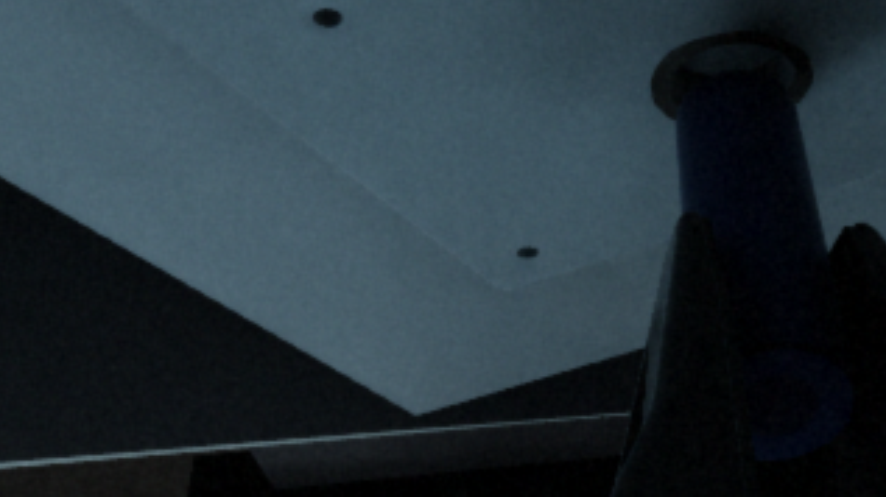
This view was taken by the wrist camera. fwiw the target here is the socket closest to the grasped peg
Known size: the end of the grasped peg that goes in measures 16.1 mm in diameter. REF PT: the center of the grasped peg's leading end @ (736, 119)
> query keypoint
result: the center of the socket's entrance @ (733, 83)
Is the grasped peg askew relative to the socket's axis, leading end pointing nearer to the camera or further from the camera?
Further

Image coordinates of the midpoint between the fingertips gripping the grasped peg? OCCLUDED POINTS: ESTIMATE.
(762, 236)

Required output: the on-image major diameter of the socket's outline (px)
128

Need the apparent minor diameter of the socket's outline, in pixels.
76

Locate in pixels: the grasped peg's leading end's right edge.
(796, 111)

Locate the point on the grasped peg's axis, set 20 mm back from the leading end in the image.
(750, 215)

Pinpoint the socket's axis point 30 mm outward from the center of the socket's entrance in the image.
(759, 284)

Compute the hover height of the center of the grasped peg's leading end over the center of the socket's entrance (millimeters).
5.9

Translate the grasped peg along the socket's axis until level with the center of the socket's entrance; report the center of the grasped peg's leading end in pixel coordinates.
(731, 83)

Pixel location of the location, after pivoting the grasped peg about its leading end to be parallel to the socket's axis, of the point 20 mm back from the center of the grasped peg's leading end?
(754, 254)
